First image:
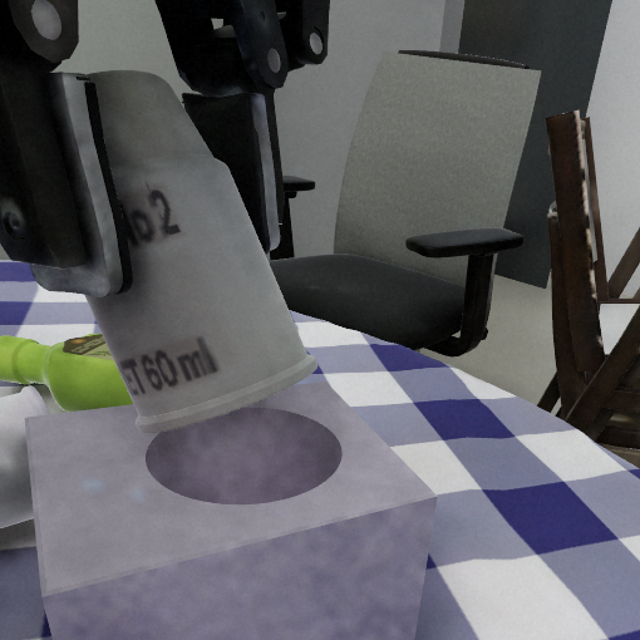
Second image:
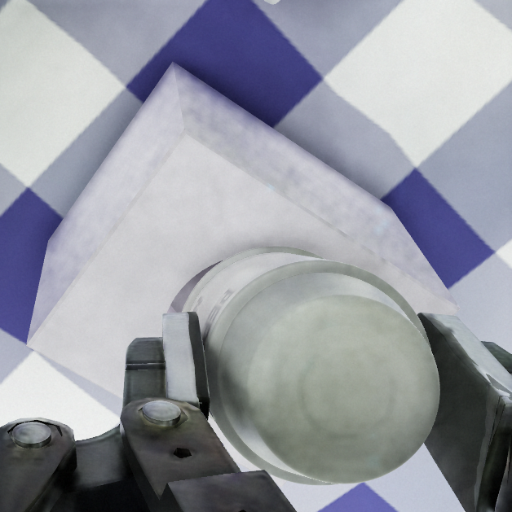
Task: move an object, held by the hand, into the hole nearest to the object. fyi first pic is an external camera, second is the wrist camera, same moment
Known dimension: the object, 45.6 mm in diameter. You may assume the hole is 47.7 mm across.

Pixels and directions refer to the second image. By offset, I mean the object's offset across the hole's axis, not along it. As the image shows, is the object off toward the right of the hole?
Yes
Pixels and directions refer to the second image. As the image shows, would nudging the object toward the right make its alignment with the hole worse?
Yes
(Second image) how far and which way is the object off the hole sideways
3.6 mm right
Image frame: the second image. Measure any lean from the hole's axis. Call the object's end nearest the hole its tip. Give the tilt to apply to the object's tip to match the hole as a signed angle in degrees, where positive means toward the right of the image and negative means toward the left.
+6°
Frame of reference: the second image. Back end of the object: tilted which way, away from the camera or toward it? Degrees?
Toward the camera, 26°
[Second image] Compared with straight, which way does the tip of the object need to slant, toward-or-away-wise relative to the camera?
Toward the camera
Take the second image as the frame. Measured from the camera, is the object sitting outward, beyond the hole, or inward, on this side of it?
Inward
